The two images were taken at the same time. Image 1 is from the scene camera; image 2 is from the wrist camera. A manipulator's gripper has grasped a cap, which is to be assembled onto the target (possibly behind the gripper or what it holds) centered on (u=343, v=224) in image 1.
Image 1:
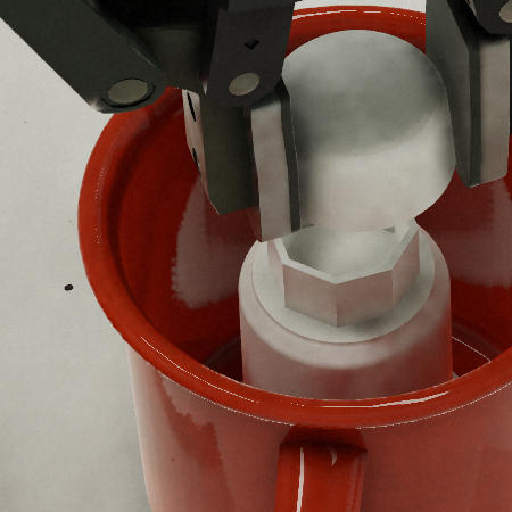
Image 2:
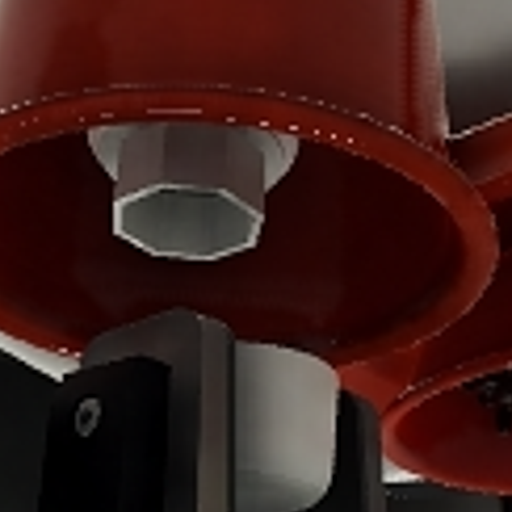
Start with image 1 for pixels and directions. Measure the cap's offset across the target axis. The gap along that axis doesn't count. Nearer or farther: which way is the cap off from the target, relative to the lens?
Nearer
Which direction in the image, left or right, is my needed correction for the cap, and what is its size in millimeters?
Left, 3 mm
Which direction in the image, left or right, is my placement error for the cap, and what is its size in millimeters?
Right, 3 mm
